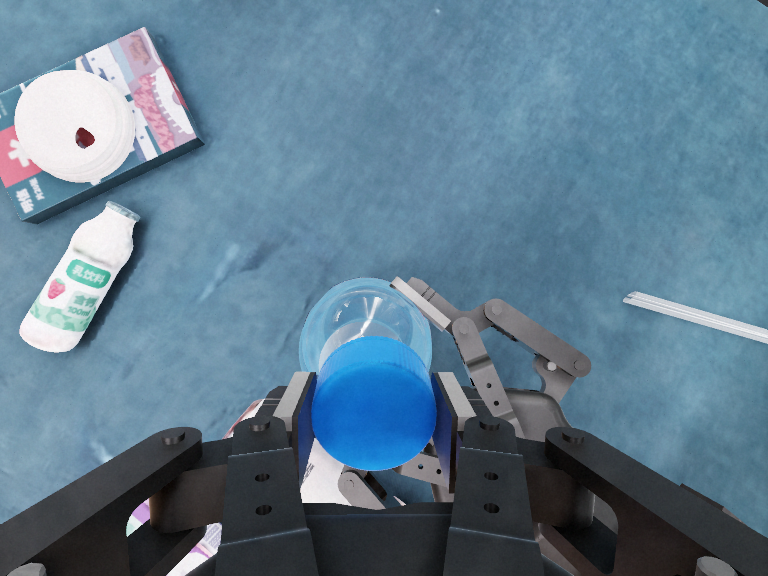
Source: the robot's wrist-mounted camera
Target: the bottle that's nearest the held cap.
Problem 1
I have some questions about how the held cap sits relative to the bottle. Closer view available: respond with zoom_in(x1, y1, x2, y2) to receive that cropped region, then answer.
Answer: zoom_in(250, 280, 480, 510)
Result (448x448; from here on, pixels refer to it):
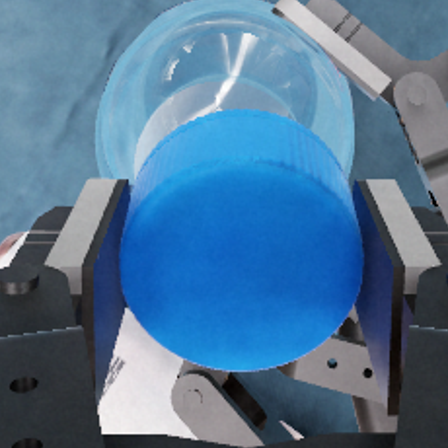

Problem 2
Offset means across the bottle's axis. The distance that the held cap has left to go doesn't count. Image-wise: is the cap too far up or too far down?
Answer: Too far down

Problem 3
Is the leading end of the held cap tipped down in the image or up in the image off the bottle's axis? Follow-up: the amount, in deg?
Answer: 17° up

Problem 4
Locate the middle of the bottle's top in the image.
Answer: (221, 168)

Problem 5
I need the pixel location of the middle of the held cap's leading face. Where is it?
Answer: (241, 209)

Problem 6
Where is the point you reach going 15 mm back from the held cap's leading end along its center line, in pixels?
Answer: (241, 255)

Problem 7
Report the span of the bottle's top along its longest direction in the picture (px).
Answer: 177

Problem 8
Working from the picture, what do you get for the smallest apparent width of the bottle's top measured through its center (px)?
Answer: 172

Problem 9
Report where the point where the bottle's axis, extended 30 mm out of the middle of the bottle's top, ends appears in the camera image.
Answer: (218, 201)

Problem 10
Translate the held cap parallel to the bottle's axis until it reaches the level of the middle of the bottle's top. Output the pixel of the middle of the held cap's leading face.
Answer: (241, 202)

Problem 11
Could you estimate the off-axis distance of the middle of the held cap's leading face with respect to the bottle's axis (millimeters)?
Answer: 7.5
